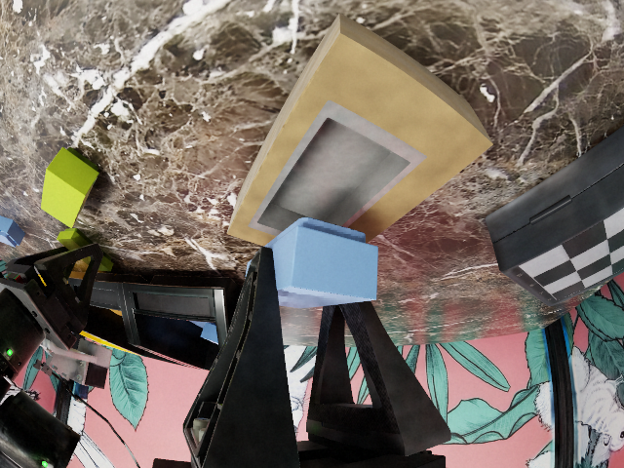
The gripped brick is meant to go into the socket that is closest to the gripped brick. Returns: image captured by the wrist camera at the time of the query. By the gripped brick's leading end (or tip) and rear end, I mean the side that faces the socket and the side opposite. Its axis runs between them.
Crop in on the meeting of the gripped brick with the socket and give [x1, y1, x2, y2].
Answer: [180, 90, 470, 380]
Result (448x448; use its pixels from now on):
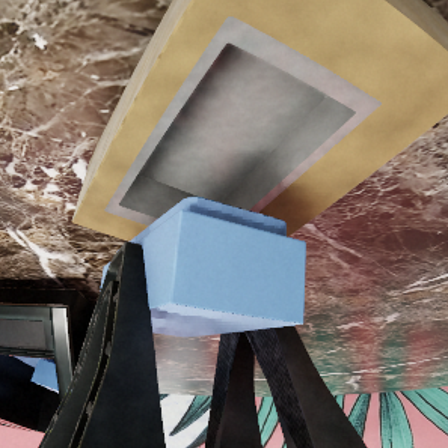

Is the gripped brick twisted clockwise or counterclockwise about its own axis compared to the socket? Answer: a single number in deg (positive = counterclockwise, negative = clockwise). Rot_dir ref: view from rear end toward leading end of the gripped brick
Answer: 0

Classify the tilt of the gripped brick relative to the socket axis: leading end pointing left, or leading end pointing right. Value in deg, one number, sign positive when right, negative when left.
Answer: 0

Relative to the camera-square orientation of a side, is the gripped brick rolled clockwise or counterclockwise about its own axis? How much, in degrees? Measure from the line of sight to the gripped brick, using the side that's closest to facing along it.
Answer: clockwise, 23°

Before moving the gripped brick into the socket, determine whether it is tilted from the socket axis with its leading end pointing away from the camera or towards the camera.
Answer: towards

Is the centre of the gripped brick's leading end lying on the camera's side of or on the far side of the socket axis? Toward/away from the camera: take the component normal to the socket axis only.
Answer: far side

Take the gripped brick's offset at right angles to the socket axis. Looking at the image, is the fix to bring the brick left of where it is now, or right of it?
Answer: The fix is to bring it right.

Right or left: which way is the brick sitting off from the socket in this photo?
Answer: left
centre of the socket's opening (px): (221, 163)
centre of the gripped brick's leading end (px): (188, 239)
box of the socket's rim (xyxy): [118, 41, 357, 239]
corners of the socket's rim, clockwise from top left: (227, 41), (357, 112), (216, 239), (118, 205)
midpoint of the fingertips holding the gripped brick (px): (190, 273)
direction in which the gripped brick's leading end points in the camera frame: [0.09, -0.94, 0.34]
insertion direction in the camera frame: [0.07, -0.83, 0.56]
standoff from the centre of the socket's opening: 13.2 mm
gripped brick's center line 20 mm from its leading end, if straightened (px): (181, 306)
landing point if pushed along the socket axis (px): (193, 201)
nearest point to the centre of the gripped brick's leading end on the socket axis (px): (218, 204)
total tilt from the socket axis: 14°
